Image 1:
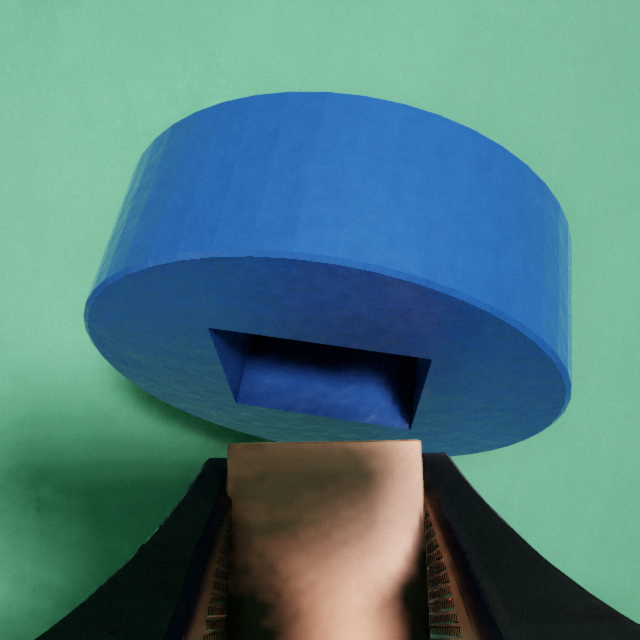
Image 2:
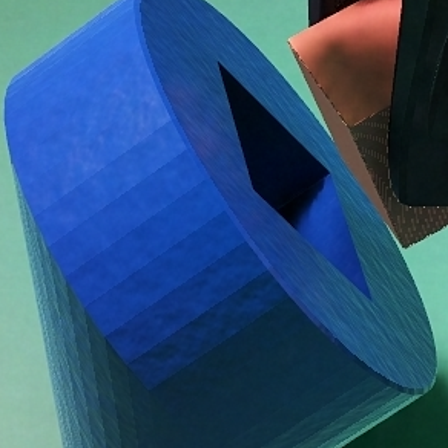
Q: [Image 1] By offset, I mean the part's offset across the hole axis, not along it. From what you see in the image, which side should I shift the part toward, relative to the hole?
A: The left
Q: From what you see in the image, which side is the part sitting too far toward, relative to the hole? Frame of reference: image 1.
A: The right
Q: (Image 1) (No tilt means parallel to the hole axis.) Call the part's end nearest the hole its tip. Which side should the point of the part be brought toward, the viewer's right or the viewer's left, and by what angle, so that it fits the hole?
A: The viewer's right, 11°
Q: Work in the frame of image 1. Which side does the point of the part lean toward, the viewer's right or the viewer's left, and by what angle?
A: The viewer's left, 11°
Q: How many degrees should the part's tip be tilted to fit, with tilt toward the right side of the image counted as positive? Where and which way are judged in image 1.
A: 11°
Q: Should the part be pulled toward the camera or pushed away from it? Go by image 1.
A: pulled
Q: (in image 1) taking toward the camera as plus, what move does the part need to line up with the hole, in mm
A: +2 mm
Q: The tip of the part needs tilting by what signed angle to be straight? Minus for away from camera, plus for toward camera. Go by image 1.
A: -15°
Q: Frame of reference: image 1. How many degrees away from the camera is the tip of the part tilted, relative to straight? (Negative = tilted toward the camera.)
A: -15°
